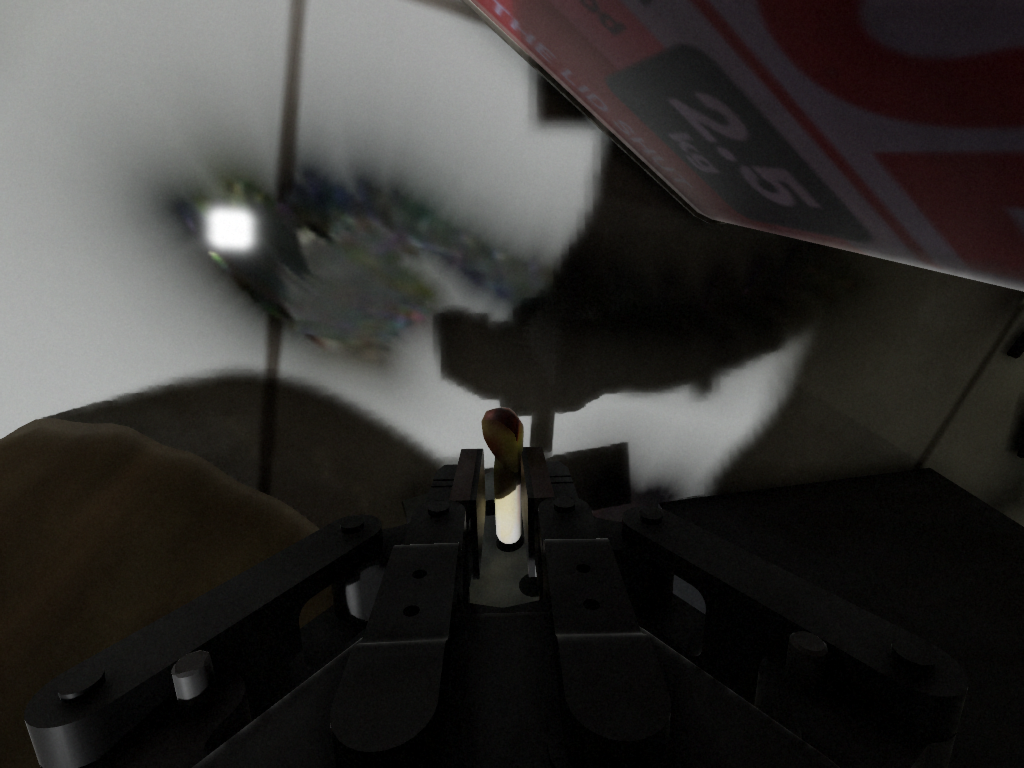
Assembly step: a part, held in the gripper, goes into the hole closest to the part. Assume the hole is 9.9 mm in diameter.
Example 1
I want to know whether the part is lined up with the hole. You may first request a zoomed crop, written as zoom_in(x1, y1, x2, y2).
zoom_in(430, 440, 560, 570)
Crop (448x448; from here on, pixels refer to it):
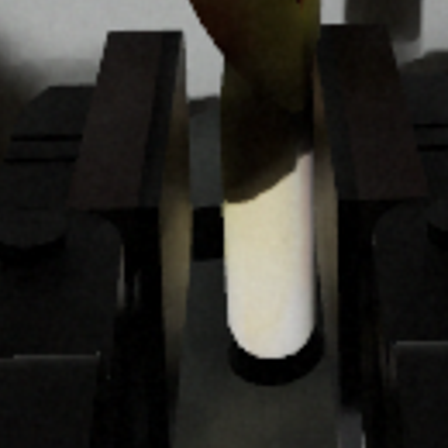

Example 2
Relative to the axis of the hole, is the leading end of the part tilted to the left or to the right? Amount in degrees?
Left, 4.9°

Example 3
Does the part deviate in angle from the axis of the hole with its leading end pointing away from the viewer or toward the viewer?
Away

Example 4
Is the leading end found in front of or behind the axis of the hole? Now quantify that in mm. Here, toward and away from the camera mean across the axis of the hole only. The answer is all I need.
Behind, 0.6 mm

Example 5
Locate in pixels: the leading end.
(272, 328)

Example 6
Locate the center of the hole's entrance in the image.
(276, 350)

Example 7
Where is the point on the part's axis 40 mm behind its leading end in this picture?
(263, 38)

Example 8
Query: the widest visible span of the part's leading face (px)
85 px

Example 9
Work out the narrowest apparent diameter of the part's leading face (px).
69 px

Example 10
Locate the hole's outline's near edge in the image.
(281, 385)

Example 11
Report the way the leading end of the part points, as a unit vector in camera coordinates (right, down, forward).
[0.02, 0.82, 0.58]

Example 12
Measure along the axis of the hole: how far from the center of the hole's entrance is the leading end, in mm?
2.4 mm

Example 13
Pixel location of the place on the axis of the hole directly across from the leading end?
(273, 332)

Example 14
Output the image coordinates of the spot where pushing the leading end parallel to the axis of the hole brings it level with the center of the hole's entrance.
(275, 346)
